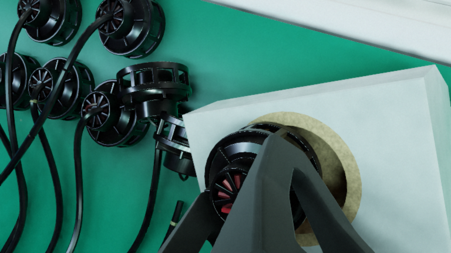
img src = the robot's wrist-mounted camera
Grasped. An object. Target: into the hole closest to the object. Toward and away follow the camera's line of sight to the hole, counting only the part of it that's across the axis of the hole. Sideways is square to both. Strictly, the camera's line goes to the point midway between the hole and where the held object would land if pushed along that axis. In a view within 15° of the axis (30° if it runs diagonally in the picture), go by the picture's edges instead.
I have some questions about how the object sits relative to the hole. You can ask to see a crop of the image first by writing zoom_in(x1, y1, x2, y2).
zoom_in(170, 33, 390, 253)
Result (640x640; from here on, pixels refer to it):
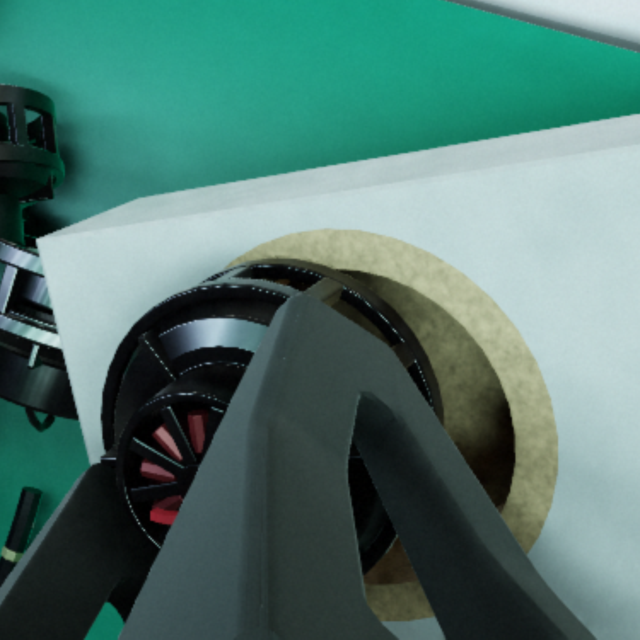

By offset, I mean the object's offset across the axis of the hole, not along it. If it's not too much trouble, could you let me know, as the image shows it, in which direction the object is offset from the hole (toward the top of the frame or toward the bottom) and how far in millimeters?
Toward the top of the frame, 6.4 mm

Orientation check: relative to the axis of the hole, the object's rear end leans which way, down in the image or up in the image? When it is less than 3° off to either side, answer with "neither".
neither

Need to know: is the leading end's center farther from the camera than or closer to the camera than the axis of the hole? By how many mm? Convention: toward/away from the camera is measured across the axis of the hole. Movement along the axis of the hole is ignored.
3.6 mm farther
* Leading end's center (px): (293, 408)
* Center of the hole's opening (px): (350, 430)
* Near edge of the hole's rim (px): (468, 331)
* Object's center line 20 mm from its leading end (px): (224, 466)
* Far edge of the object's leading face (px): (197, 492)
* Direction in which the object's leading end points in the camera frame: [0.46, -0.24, 0.85]
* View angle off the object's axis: 30°
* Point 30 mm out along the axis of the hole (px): (245, 525)
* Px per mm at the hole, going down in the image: 8.3
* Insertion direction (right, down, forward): [0.47, -0.24, 0.85]

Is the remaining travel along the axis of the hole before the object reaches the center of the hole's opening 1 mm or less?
Yes
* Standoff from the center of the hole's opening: 0.7 mm
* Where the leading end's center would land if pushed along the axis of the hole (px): (296, 406)
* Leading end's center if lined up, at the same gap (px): (347, 432)
